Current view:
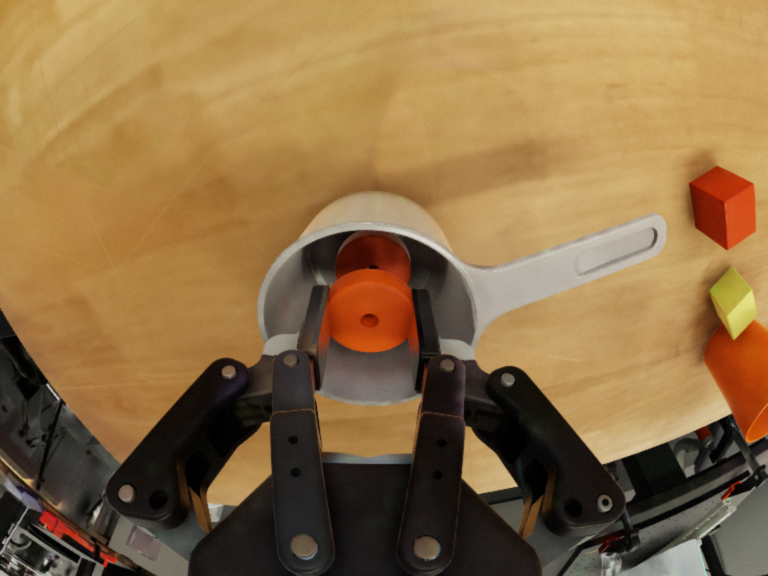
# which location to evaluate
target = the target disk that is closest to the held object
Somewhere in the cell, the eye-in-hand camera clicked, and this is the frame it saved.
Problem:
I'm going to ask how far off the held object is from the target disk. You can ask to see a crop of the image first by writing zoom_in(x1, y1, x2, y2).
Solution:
zoom_in(280, 190, 460, 370)
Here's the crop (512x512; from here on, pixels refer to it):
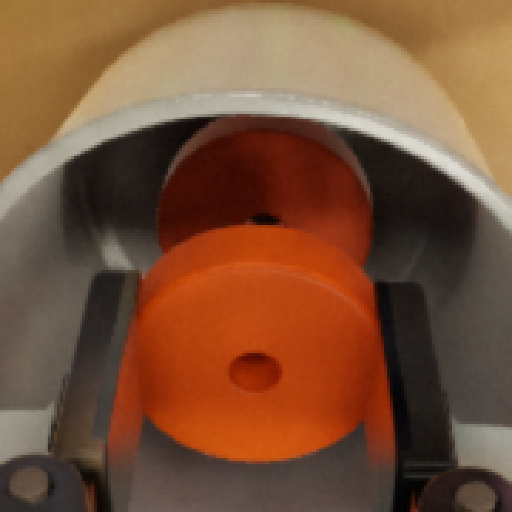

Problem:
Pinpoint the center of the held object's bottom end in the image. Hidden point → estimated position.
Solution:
[256, 327]

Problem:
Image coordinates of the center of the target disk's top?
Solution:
[264, 231]

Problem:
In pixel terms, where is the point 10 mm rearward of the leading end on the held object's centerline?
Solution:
[255, 372]

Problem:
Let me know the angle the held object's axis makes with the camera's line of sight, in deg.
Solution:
39°

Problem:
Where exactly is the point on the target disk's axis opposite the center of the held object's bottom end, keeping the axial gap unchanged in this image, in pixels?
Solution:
[255, 326]

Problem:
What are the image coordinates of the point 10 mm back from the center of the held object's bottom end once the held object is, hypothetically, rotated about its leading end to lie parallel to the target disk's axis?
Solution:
[253, 367]

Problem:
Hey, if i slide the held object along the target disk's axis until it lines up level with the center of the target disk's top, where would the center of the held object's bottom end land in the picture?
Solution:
[265, 232]

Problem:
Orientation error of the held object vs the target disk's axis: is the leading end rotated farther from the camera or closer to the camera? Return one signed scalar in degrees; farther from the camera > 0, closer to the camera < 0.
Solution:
-5
